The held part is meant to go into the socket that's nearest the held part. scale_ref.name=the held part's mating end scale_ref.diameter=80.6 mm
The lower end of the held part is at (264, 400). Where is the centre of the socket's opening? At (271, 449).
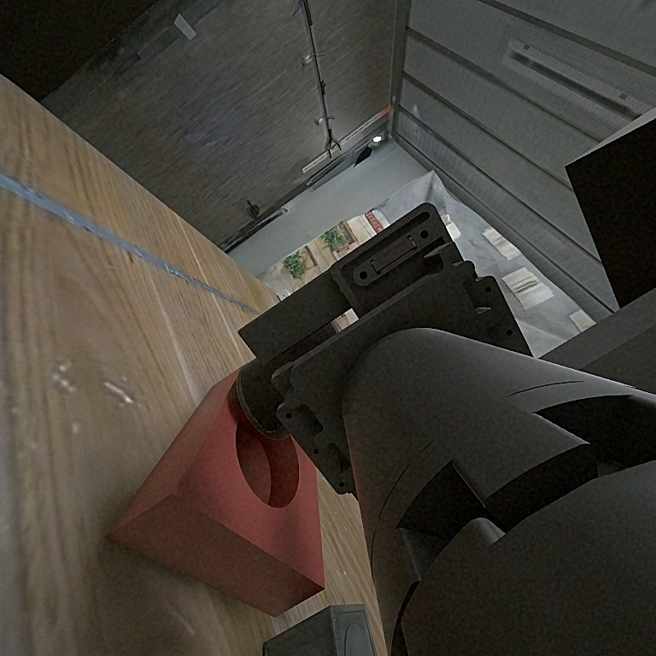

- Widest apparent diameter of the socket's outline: 106 px
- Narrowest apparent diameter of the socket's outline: 58 px
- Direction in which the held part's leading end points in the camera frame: [-0.83, 0.55, 0.06]
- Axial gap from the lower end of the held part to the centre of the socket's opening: 0.010 m
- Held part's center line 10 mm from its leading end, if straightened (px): (273, 394)
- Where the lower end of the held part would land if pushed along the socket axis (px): (256, 405)
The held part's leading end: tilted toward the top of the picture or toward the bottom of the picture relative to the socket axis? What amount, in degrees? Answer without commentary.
Up, 1 deg
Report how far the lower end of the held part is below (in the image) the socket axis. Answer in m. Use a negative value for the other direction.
-0.041
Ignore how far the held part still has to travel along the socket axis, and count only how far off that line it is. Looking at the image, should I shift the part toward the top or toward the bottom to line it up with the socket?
Shift it toward the bottom of the image.
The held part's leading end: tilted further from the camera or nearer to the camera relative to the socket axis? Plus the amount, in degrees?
Nearer, 1 deg
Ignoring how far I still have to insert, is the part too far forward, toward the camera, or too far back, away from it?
It's too far back.
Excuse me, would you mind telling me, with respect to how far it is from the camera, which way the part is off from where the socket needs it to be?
Too far from the camera
